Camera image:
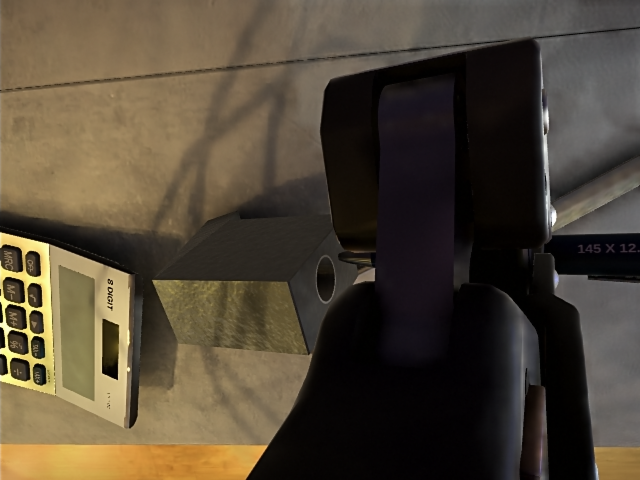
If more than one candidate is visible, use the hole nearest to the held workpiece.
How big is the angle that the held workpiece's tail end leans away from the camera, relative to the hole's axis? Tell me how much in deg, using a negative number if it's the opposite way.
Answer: -1.0

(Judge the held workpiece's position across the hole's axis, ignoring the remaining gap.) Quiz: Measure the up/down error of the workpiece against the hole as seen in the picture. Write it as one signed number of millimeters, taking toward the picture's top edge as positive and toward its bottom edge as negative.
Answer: +8.4 mm

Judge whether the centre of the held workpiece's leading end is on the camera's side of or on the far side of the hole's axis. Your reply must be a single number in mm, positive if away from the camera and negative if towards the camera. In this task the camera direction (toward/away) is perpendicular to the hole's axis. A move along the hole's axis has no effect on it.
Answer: +2.5

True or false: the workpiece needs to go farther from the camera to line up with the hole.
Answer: False
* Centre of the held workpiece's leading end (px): (339, 256)
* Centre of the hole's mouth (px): (326, 279)
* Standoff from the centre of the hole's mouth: 4.5 mm
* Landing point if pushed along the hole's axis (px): (328, 257)
